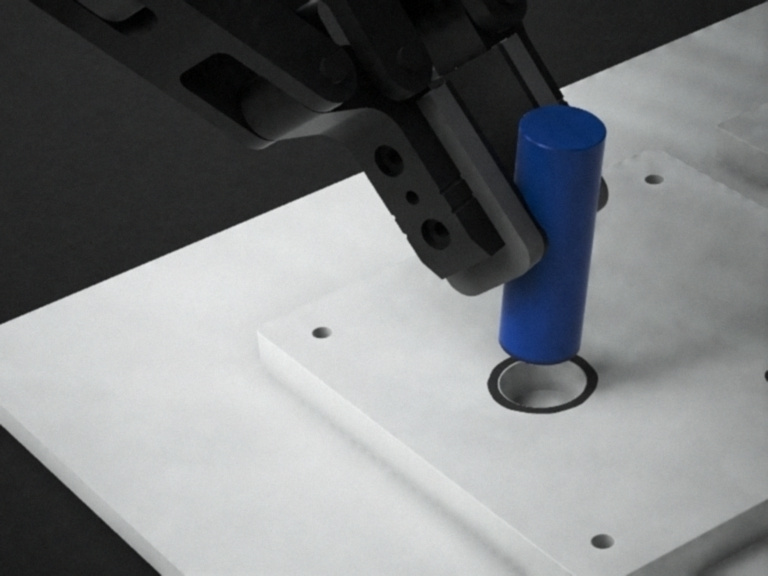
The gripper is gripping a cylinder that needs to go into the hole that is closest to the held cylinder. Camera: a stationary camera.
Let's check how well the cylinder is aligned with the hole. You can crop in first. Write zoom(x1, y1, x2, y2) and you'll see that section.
zoom(348, 50, 768, 470)
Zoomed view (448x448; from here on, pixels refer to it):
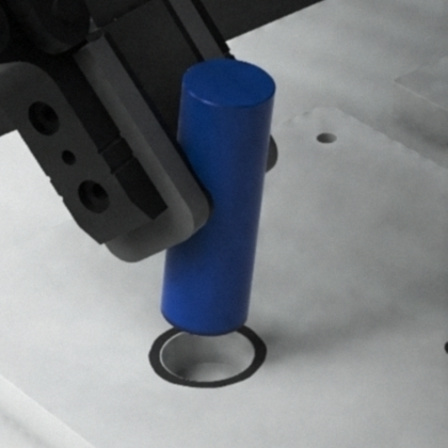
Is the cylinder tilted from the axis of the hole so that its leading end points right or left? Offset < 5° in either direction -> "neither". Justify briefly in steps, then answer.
Leading end at (204, 312)
30 mm back along its center line: (219, 174)
If it were straight, that would be at (198, 171)
The difference has a component of 20.6 px right
At about 5.71 px/mm, that's 20.6 / 5.71 = 3.6 mm
Its back end leans asin(3.6 / 30) = 7° that way, so its leading end points left
Final answer: Left
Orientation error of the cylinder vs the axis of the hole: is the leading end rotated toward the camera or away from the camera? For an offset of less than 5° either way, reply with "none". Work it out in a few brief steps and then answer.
If it were straight, the cylinder would be seen about 56° from end-on
It's seen about 54° from end-on
Its back end leans 56 - 54 = 2° toward the camera, so its leading end points away from the camera
Final answer: none
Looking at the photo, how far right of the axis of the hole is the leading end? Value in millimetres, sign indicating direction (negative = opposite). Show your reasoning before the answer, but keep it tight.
Leading end at (204, 312), hole at (207, 353)
Gap along the axis ≈ 9.3 mm
Pushed straight in, it lands at (205, 353)
Its miss has a component of 1.6 px left
Scale that way ≈ 5.45 px/mm
Offset = 1.6 / 5.45 = 0.3 mm
Final answer: -0.3
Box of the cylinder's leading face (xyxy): [160, 286, 247, 338]
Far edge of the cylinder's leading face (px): (203, 286)
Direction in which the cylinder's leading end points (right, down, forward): [-0.05, 0.82, 0.57]
